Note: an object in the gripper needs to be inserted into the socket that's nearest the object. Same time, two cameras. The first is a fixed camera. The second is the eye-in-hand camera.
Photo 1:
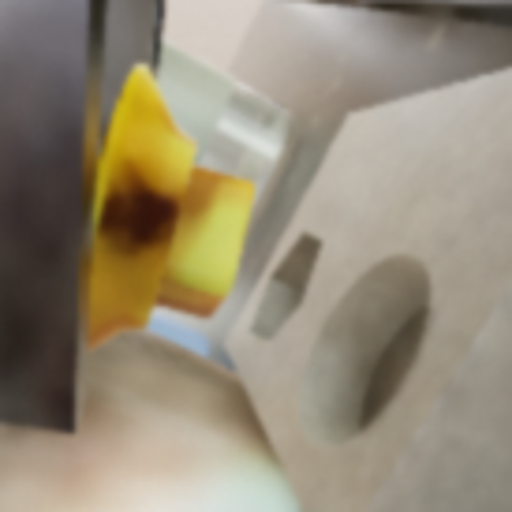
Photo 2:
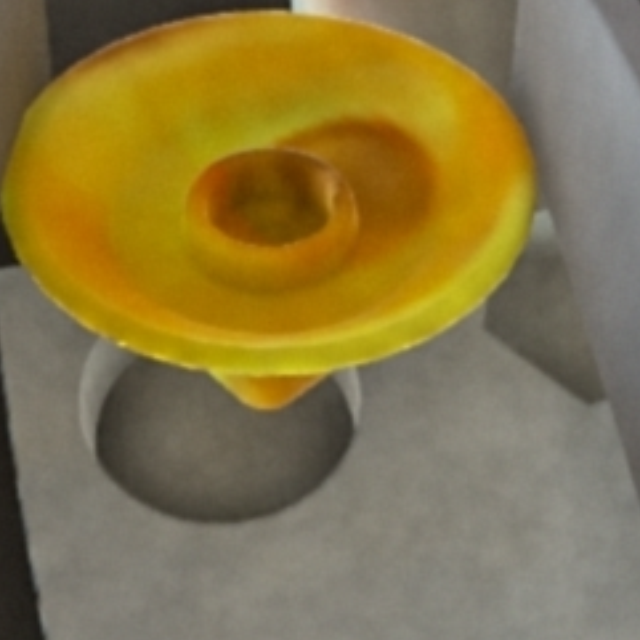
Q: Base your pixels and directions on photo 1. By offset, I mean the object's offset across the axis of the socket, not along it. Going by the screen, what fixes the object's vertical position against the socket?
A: Bring it lower

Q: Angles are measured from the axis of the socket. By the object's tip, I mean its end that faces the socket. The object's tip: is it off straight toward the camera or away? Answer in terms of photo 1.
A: Toward, by 4°.

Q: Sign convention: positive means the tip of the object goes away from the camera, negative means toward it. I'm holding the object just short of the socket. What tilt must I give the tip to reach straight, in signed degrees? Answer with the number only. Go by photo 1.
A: 4

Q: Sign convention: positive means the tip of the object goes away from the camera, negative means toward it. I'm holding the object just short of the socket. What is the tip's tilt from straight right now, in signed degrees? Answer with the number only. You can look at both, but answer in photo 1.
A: -4

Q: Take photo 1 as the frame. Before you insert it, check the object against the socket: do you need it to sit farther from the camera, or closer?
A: Closer

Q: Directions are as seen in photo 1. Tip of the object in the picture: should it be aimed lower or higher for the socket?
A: lower
